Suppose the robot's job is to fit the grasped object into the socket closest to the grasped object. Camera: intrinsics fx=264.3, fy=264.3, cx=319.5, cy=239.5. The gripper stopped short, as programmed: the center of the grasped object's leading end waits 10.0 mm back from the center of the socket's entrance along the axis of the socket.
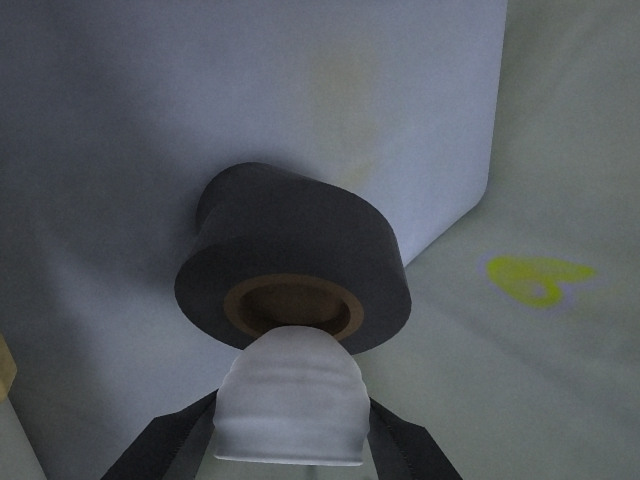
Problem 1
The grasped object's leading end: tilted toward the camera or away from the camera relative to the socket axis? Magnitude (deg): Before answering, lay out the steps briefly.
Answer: If it were straight, the grasped object would be seen about 65° from end-on
It's seen about 71° from end-on
Its tail end leans 71 - 65 = 6° away from the camera, so its leading end points toward the camera
Answer: toward, 6°
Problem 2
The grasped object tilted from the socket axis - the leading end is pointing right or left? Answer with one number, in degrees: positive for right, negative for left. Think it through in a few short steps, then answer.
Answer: Leading end at [299, 337]
30 mm back along its center line: [293, 412]
If it were straight, that would be at [293, 411]
The difference has a component of 0.6 px right
At about 2.53 px/mm, that's 0.6 / 2.53 = 0.2 mm
Its tail end leans asin(0.2 / 30) = 0° that way
Answer: 0
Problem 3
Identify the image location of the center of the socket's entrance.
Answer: [294, 316]
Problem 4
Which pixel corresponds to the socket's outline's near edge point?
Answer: [296, 283]
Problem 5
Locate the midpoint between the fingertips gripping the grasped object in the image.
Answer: [293, 396]
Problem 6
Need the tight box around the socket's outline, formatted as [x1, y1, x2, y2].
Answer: [237, 283, 350, 341]
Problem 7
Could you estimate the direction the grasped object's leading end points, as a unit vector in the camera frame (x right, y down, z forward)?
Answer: [0.04, -0.78, 0.63]
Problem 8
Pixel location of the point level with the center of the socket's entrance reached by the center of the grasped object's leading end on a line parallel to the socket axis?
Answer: [301, 317]
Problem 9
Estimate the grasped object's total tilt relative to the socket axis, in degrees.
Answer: 6°
